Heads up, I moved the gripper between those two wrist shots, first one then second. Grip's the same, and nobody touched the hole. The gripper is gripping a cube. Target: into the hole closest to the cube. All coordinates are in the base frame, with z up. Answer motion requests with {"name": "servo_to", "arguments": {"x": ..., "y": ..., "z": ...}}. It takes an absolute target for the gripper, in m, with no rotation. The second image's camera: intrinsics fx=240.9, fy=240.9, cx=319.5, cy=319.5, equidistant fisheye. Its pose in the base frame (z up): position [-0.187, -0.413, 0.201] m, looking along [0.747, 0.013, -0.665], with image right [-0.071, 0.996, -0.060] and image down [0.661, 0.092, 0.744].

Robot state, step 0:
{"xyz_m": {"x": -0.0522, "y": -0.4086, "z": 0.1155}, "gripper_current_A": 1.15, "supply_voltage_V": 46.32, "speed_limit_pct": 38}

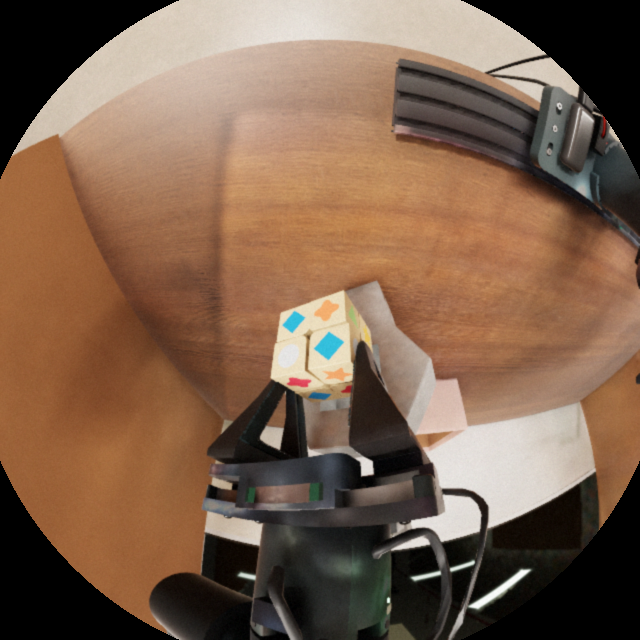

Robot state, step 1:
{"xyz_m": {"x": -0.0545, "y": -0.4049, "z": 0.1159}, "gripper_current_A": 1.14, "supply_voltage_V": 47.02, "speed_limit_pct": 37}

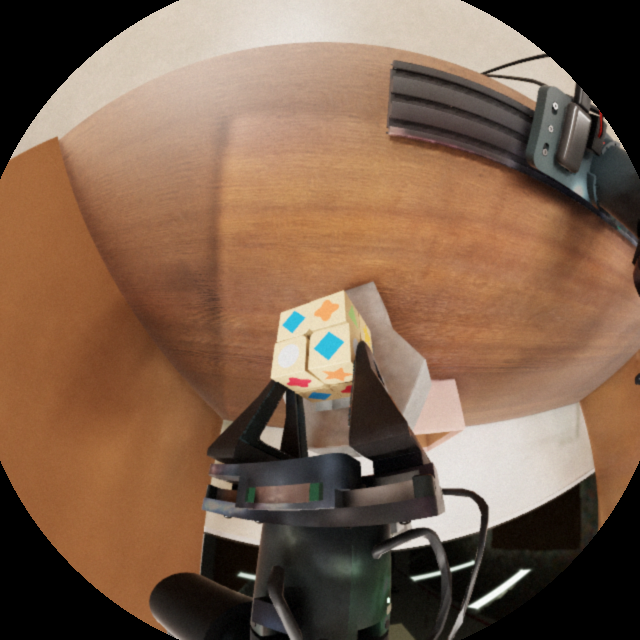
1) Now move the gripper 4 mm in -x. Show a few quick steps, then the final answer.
Now at {"x": -0.0545, "y": -0.4049, "z": 0.1159}
Move by {"x": -0.0040, "y": 0.0000, "z": 0.0000}
x: -0.0545 - 0.0040 = -0.0585
y: -0.4049 + 0.0000 = -0.4049
z: 0.1159 + 0.0000 = 0.1159
Answer: {"name": "servo_to", "arguments": {"x": -0.0585, "y": -0.4049, "z": 0.1159}}

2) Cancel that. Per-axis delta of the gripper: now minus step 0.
{"x": -0.0023, "y": 0.0037, "z": 0.0004}

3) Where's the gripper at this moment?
{"x": -0.0545, "y": -0.4049, "z": 0.1159}
